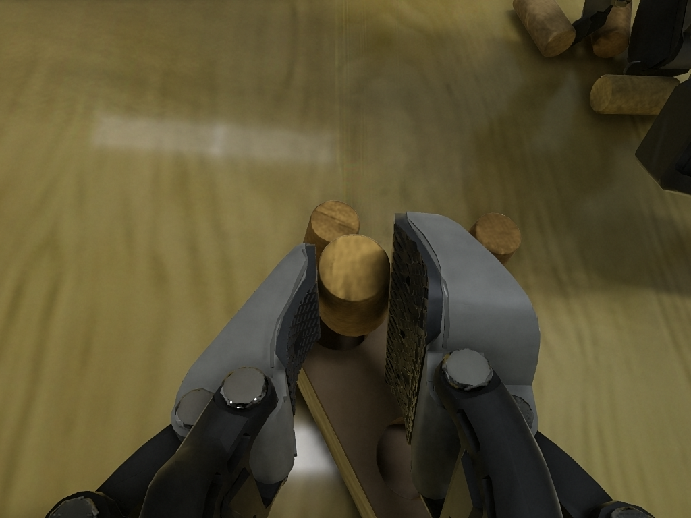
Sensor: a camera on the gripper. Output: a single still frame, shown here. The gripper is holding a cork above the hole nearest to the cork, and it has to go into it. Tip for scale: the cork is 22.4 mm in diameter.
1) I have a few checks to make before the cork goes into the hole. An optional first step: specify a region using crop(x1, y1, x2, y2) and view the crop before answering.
crop(240, 210, 430, 400)
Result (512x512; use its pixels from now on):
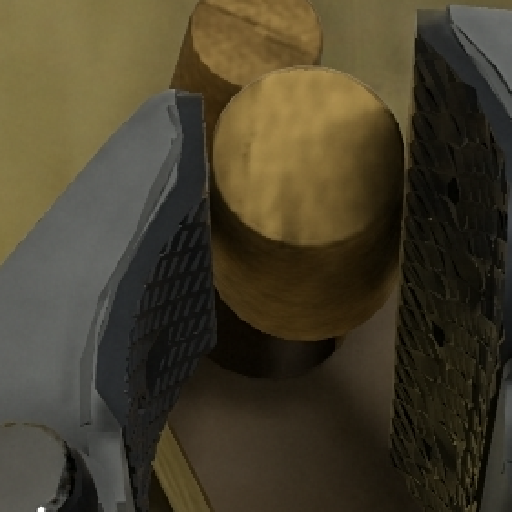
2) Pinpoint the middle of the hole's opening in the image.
x=265, y=284
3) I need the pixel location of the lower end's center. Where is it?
x=305, y=243
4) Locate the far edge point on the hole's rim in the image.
x=296, y=202
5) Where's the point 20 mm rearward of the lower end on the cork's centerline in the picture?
x=306, y=188
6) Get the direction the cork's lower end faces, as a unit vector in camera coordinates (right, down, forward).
[0.01, 0.35, 0.94]
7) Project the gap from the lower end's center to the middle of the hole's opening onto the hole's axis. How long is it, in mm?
15 mm
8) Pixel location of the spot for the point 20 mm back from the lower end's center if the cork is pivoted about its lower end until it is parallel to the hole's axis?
x=333, y=169
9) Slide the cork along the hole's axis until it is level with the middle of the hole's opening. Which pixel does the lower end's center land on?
x=287, y=287
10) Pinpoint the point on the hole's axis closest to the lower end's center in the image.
x=281, y=240
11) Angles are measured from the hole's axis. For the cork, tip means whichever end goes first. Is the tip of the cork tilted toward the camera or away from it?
away
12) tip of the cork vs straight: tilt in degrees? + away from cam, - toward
+8.1°
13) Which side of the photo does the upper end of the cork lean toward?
The left.
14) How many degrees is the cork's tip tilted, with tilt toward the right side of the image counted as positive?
5.5°
